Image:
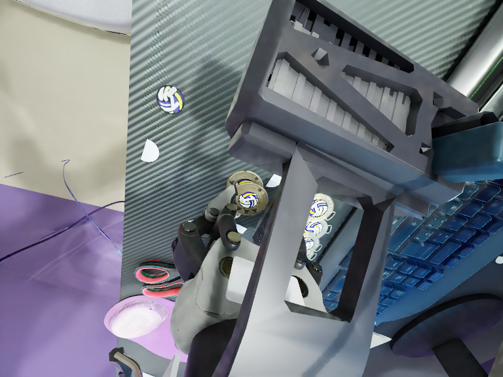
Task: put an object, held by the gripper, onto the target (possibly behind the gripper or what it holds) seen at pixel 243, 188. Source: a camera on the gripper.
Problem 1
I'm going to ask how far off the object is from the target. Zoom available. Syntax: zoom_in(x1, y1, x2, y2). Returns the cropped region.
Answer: zoom_in(210, 140, 310, 240)
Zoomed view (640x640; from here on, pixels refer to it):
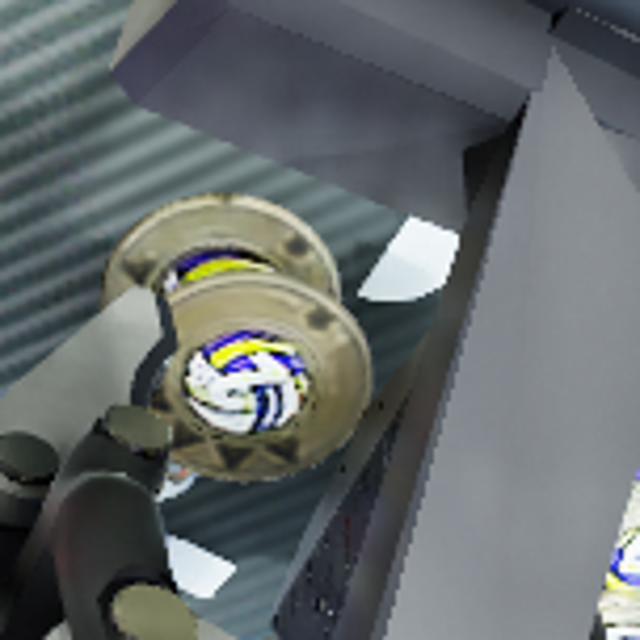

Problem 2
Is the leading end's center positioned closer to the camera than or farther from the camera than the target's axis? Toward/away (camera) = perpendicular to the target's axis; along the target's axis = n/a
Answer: farther

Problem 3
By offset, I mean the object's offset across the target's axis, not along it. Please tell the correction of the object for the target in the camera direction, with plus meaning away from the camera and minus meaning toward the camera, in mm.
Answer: -5.3 mm
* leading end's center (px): [238, 383]
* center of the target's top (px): [212, 312]
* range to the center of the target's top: 21.2 cm
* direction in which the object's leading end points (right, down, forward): [-0.02, -0.53, 0.85]
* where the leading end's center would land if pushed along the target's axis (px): [238, 340]
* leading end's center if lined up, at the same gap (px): [211, 354]
